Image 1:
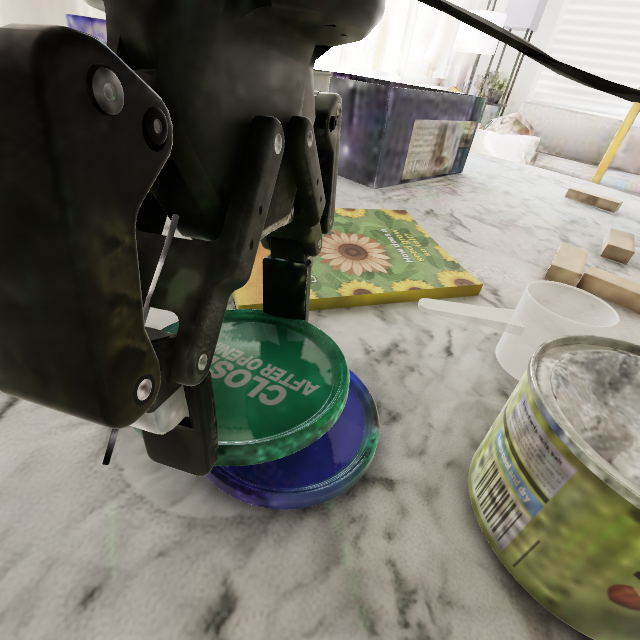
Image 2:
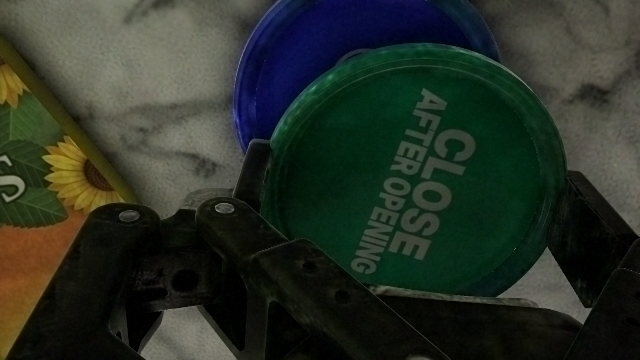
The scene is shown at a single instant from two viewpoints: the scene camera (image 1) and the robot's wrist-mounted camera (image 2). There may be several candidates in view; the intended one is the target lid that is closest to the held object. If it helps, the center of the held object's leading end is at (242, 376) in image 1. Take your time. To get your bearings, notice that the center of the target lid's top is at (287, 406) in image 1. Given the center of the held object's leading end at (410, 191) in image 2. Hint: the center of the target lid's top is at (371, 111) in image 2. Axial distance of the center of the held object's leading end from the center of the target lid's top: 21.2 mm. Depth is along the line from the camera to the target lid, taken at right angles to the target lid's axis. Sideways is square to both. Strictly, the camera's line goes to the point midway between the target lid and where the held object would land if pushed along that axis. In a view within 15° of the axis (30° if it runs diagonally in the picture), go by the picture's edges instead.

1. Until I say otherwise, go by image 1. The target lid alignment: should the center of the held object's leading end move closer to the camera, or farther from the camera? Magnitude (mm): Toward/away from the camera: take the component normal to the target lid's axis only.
Farther, 3.3 mm

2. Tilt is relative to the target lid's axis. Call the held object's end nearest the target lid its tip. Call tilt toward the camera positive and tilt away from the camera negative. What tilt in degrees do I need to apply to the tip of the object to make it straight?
-5°

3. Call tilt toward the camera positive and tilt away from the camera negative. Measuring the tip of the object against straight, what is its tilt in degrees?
+5°
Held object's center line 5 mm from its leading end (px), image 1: (242, 366)
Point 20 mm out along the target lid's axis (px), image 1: (291, 375)
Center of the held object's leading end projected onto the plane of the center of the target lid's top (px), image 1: (242, 410)
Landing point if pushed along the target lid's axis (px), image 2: (396, 164)
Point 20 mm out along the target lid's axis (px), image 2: (382, 131)

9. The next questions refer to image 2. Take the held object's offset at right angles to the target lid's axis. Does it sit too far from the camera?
Yes.

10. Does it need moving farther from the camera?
No.
